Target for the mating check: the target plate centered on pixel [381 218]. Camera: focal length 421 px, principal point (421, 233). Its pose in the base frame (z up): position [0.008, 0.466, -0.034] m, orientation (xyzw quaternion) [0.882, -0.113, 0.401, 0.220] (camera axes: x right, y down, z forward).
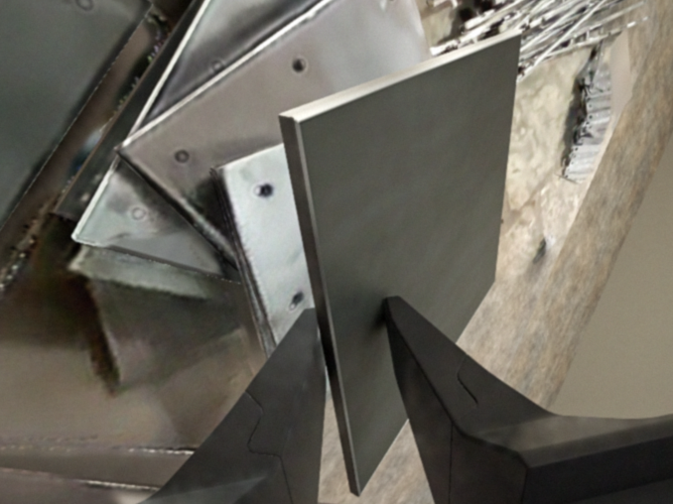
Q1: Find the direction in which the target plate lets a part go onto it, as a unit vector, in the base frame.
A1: [0.00, 0.00, -1.00]

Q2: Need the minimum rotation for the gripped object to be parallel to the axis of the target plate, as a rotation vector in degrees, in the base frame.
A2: [-3, -12, 0]

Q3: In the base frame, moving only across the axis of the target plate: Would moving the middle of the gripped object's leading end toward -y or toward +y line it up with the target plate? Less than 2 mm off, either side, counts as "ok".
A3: -y

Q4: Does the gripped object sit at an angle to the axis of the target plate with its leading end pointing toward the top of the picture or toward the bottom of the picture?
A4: Down

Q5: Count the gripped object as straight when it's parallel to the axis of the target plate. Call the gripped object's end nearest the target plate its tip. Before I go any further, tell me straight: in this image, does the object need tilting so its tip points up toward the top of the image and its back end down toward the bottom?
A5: Yes

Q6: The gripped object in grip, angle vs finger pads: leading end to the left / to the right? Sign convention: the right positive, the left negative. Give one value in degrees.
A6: -49

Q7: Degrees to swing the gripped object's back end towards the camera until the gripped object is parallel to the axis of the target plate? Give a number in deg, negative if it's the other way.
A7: 11

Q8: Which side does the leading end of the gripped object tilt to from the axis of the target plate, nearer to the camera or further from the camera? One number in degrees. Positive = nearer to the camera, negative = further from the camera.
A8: 11

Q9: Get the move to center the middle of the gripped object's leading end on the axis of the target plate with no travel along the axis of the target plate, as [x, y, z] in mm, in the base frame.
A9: [12.8, -9.1, 0.0]

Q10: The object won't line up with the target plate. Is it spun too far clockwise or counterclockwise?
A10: It's spun 2° too far clockwise.

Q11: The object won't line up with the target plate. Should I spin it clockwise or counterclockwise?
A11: Spin it 2° counterclockwise.

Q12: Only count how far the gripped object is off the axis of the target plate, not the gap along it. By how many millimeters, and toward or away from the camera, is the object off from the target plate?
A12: 15.8 mm toward the camera.

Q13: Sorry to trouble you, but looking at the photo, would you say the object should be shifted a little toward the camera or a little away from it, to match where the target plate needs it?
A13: away
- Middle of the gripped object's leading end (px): (437, 241)
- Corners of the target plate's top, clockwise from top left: (212, 169), (461, 77), (465, 242), (289, 380)
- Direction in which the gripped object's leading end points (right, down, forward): [-0.88, -0.25, 0.41]
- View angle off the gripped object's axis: 68°
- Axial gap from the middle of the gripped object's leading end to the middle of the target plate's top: 42.6 mm
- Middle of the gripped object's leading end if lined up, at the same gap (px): (458, 248)
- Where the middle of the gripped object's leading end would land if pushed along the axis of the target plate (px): (358, 209)
